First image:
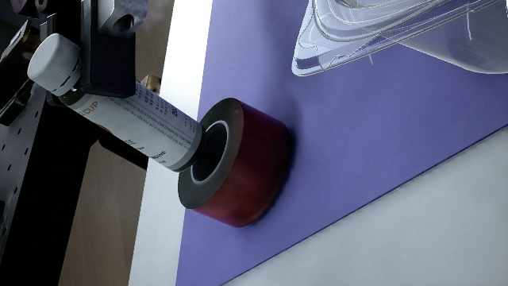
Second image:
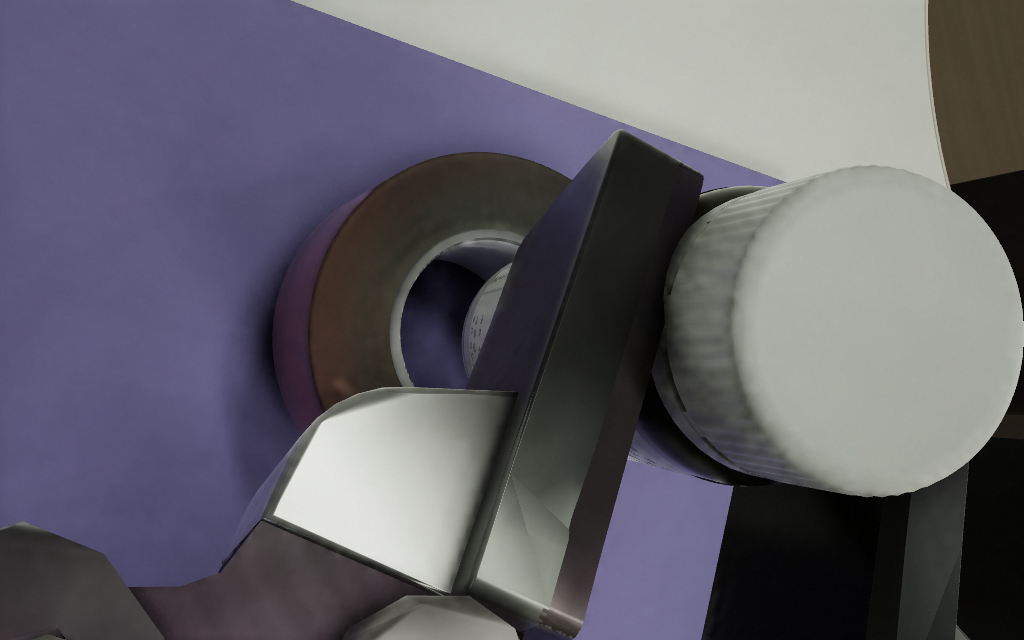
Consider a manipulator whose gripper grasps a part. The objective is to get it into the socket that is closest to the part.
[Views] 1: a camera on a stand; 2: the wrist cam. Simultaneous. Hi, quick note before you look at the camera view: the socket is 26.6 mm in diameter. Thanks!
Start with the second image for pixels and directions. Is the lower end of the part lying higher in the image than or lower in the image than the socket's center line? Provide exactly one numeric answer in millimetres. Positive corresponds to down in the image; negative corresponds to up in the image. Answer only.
1.8
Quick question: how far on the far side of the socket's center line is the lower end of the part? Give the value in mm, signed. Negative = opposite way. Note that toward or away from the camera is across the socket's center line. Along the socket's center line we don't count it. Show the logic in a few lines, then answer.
The second image: leading end at (545, 344), socket at (493, 335)
The first image: leading end at (189, 149), socket at (209, 152)
Let g be the gap along the axis, d the offset away from the second image's camera, and s the offset downward in the second image
s ≈ 1.8 mm
In the second image it looks 6.8 mm out along the axis: 0.39 g + 0.92 d - 0.01 s = 6.8
In the first image it looks 8.2 mm out along the axis: 0.91 g + 0.25 d + 0.33 s = 8.2
Solving: g = 7.2 mm, d = 4.4 mm
Answer: 4.4
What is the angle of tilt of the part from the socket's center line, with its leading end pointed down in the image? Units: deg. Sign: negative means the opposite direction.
0
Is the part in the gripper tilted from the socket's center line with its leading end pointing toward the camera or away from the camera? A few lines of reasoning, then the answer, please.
Leading end at (545, 344)
50 mm back along its center line: (700, 338)
If it were straight, that would be at (786, 328)
The difference has a component of 81.1 px toward the camera
At about 9.22 px/mm, that's 81.1 / 9.22 = 8.8 mm
Its rear end leans asin(8.8 / 50) = 10° that way, so its leading end points away from the camera
Answer: away
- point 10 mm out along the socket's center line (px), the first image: (189, 143)
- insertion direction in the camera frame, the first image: [0.82, 0.37, 0.45]
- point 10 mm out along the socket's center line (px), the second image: (524, 332)
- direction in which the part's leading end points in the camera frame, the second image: [-0.24, 0.03, 0.97]
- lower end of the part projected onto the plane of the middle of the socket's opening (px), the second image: (523, 345)
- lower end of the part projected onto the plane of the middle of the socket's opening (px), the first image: (203, 155)
